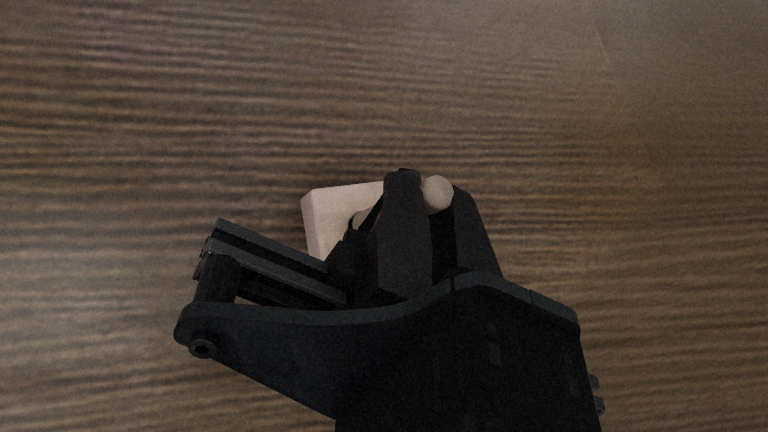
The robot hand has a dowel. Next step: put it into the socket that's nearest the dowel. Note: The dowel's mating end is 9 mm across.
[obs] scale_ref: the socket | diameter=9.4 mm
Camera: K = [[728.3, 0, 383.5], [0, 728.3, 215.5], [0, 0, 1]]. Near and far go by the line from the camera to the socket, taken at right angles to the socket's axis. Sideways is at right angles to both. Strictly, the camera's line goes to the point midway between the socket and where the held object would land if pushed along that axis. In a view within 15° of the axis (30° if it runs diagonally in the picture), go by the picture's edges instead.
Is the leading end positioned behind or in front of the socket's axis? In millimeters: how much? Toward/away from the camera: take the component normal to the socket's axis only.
0 mm
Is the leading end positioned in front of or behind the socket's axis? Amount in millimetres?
0 mm
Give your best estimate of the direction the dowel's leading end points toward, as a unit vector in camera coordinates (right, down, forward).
[-0.39, 0.19, 0.90]
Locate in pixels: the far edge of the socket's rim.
[376, 220]
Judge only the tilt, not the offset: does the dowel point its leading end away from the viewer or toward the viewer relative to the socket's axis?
Toward
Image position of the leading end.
[365, 225]
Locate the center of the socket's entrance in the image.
[363, 226]
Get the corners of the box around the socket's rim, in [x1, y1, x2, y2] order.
[348, 211, 378, 242]
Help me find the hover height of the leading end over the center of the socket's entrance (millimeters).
3
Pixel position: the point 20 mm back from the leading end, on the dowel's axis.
[391, 212]
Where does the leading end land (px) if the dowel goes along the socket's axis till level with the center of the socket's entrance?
[362, 226]
